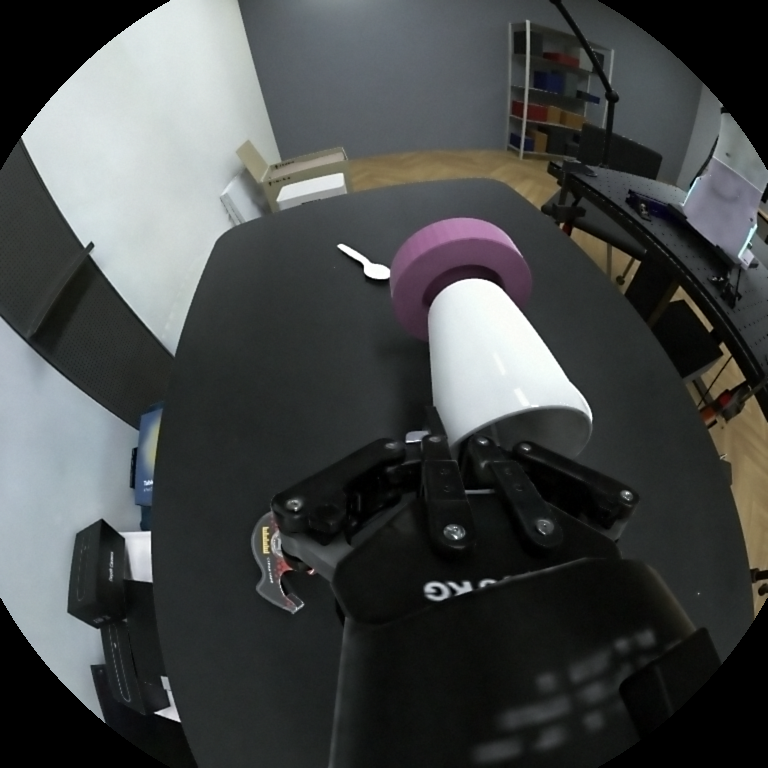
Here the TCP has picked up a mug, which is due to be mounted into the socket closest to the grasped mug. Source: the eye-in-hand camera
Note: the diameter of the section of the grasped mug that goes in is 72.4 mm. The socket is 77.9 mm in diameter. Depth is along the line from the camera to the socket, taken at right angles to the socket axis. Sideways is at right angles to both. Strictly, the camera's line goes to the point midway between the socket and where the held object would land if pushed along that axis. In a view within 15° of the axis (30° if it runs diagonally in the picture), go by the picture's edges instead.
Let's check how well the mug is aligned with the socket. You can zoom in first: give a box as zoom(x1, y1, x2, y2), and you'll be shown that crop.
zoom(250, 180, 600, 530)
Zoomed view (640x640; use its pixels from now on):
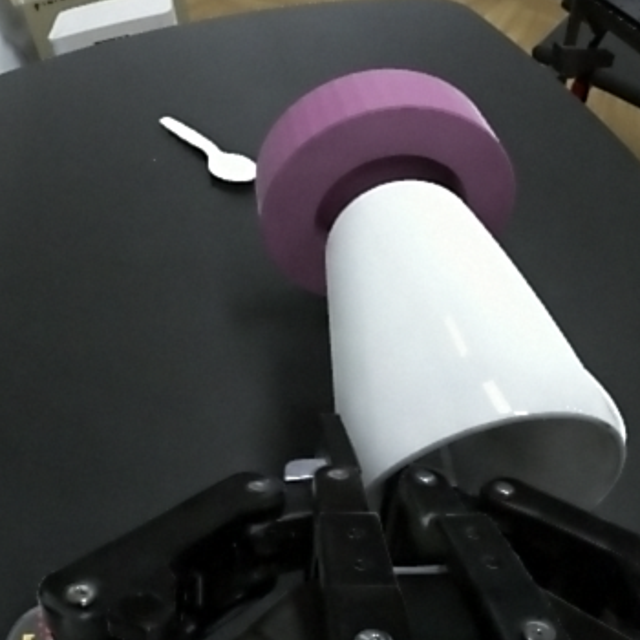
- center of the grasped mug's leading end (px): [402, 248]
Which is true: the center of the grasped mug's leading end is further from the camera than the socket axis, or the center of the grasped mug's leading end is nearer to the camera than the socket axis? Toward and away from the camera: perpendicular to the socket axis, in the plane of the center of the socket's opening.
nearer
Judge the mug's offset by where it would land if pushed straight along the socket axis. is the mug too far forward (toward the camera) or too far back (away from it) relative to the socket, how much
too far forward, 10 mm
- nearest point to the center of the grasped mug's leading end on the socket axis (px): [408, 262]
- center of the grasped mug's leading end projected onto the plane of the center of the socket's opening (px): [386, 204]
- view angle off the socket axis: 45.3°
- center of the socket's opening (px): [392, 219]
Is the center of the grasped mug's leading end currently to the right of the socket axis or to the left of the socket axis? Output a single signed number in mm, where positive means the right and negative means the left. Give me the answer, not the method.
-1
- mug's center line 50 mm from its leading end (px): [431, 323]
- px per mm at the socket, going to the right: 2.0
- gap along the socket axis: 29 mm
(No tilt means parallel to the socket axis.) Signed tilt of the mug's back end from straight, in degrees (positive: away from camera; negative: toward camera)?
-12.2°
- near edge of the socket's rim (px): [371, 160]
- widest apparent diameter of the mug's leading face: 152 px
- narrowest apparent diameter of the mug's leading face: 126 px
